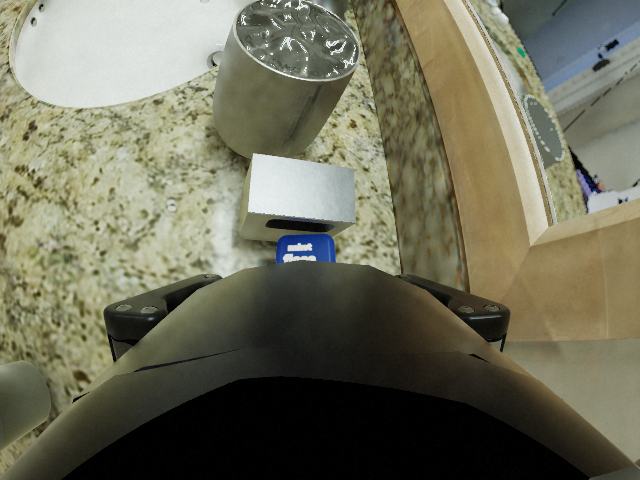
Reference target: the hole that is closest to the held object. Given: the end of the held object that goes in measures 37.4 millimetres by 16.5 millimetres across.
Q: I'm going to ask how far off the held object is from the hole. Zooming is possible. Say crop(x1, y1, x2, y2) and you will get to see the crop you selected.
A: crop(250, 170, 380, 300)
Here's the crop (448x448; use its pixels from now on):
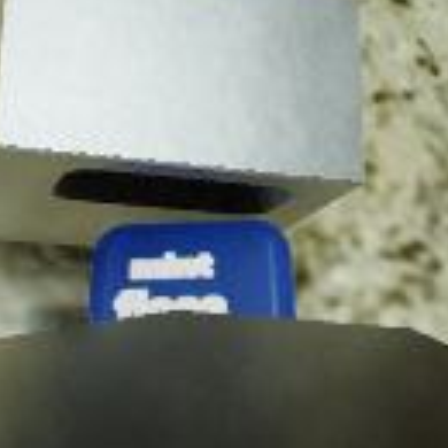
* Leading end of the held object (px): x=193, y=233
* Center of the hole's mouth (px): x=172, y=193
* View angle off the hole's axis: 75°
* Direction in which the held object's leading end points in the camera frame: [0.00, -0.89, 0.45]
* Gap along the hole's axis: 0.006 m
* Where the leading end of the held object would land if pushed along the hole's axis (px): x=194, y=203
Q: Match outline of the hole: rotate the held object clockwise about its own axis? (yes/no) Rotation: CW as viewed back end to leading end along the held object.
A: Yes
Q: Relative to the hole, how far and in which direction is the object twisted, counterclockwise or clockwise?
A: It's twisted 23° counterclockwise.
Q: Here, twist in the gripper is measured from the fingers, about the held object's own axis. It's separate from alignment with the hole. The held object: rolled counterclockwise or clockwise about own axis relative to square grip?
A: Counterclockwise
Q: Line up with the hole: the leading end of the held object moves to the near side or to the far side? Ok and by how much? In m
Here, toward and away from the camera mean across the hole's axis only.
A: Hard to tell from this view: somewhere between 0.010 m to the near side and 0.000 m. A closer look or another angle would help.
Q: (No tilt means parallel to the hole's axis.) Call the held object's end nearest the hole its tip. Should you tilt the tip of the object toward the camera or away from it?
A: toward
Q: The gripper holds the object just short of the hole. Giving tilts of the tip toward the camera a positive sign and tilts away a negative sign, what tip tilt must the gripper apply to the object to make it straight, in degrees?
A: +14°
